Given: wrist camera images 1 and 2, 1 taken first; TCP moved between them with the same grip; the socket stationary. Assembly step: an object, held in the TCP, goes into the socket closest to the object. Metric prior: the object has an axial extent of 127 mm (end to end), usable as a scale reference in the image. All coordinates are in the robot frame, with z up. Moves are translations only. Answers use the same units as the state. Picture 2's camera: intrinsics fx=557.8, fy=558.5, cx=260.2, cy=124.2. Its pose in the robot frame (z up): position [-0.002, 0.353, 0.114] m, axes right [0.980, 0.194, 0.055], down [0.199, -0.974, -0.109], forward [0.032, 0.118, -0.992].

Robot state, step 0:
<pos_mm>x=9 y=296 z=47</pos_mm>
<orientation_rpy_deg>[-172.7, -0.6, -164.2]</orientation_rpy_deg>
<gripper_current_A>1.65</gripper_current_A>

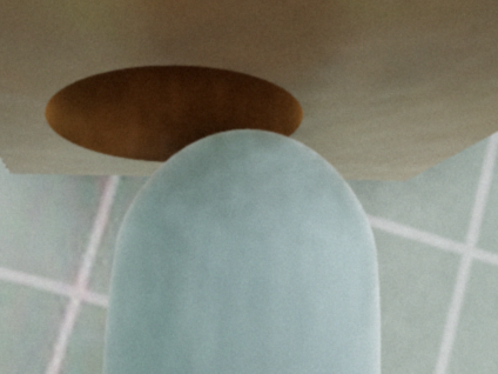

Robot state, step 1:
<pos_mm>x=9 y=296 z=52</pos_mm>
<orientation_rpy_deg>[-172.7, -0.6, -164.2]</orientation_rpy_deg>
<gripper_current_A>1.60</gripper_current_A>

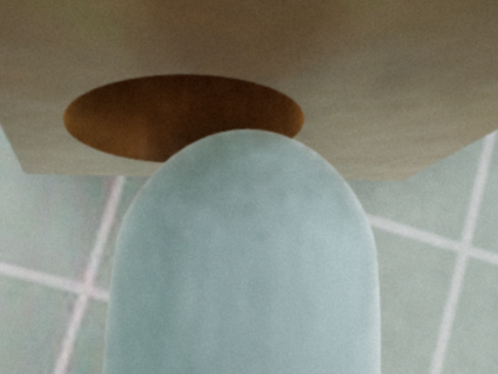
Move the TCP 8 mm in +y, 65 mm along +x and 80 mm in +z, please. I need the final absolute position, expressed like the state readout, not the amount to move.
x=74 y=304 z=132

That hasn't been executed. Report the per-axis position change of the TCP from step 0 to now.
x=0 y=0 z=5
